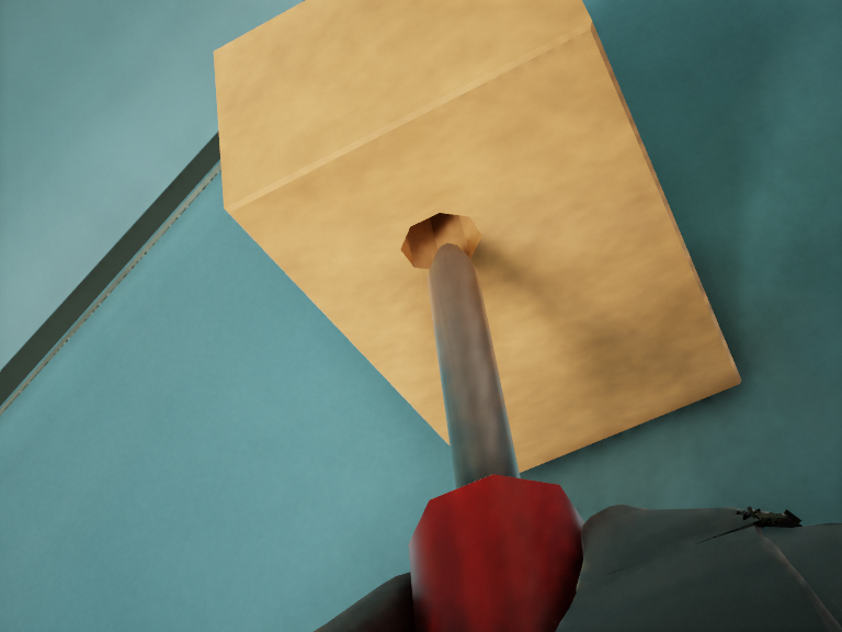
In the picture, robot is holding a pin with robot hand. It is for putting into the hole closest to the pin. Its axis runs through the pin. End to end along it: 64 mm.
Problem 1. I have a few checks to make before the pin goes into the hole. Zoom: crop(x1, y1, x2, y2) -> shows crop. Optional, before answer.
crop(260, 130, 610, 480)
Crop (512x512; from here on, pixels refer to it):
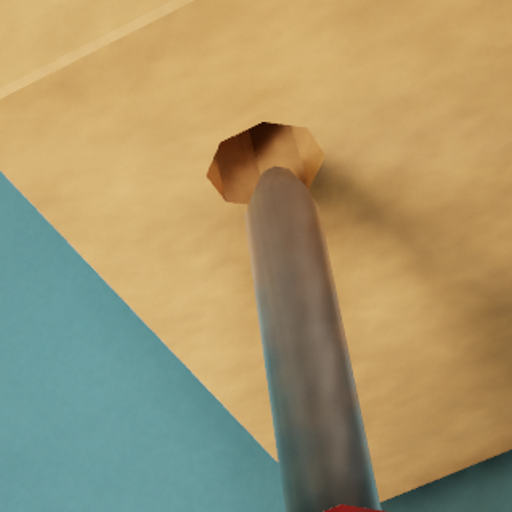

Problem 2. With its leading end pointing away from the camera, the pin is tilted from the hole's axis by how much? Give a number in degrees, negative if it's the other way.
11

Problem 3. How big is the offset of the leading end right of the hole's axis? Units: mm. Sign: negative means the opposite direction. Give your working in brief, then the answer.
Leading end at (275,179), hole at (265,165)
Gap along the axis ≈ 1.5 mm
Pushed straight in, it lands at (272,164)
Its miss has a component of 6.4 px right
Scale that way ≈ 13.43 px/mm
Offset = 6.4 / 13.43 = 0.5 mm
Answer: 0.5

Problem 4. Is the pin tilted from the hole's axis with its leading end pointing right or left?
right
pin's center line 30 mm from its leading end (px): (327,478)
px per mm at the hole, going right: 13.4
